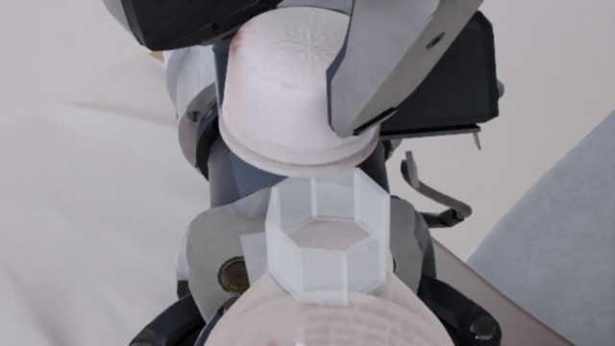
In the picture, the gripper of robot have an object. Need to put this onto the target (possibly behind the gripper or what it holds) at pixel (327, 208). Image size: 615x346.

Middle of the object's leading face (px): (299, 125)
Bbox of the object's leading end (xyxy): [218, 77, 378, 177]
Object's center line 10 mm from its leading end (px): (302, 86)
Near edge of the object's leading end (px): (301, 177)
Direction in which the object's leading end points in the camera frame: [-0.08, 0.76, 0.64]
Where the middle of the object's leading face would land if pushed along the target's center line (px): (301, 181)
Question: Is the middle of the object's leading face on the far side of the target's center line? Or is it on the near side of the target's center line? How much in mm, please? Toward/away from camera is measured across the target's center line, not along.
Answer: 8.4 mm to the far side
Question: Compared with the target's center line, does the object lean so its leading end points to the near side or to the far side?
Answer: Near side
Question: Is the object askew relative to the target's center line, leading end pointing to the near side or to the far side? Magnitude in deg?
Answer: 6° to the near side
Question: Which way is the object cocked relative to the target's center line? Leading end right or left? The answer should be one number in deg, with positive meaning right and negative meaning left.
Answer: -6
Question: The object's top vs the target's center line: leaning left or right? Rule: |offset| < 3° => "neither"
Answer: Right
